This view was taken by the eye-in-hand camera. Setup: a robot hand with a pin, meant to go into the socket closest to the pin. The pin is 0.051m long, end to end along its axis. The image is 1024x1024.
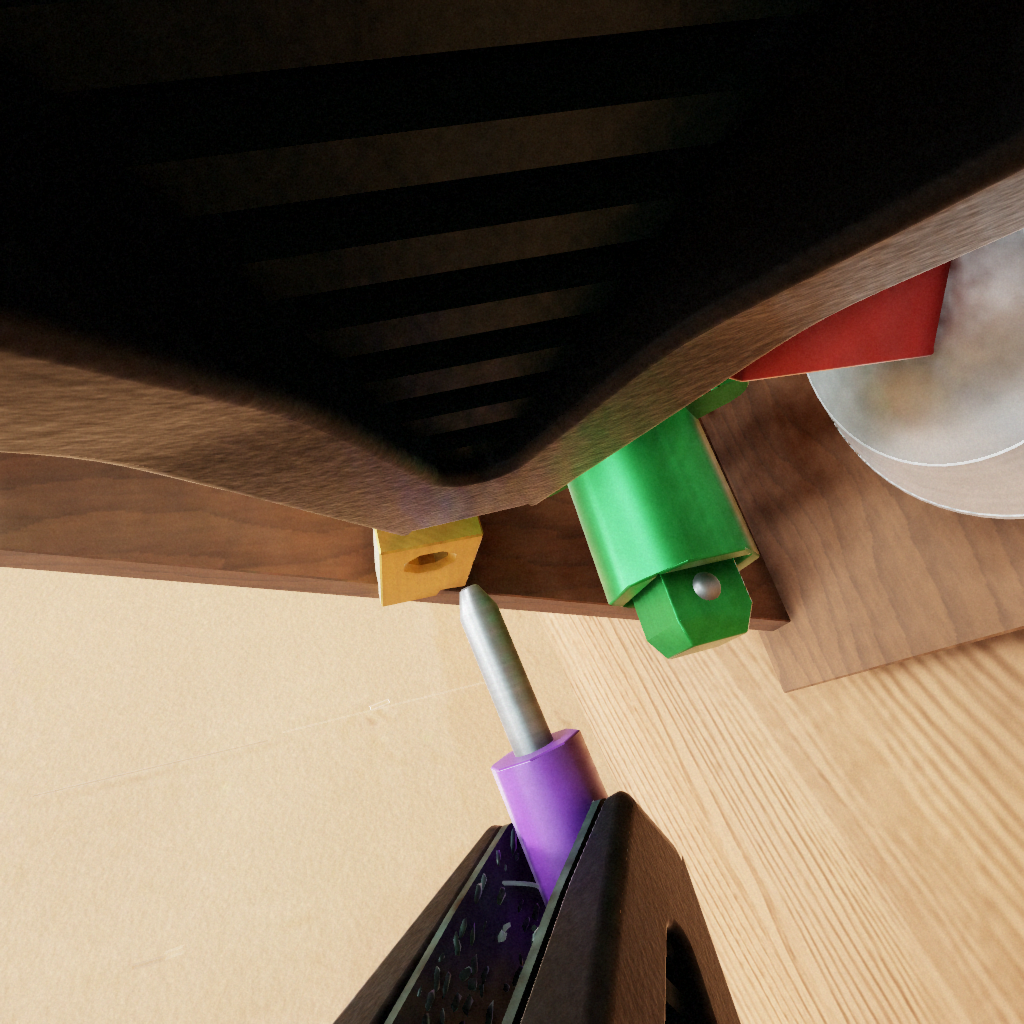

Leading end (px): (468, 587)
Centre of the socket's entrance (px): (430, 562)
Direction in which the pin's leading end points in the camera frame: [-0.39, -0.90, 0.18]
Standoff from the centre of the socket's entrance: 7.0 mm
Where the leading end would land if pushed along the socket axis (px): (457, 545)
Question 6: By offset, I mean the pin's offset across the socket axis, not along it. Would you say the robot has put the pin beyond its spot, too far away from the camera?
No
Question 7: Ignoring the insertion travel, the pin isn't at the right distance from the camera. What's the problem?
It's too close to the camera.
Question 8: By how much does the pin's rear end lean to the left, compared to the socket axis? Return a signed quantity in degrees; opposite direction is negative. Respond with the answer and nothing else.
-8
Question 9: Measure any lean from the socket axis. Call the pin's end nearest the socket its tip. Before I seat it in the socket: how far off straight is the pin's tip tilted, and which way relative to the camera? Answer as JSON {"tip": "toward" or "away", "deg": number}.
{"tip": "toward", "deg": 10}
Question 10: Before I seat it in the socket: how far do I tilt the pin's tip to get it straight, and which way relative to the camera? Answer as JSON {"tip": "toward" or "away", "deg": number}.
{"tip": "away", "deg": 10}
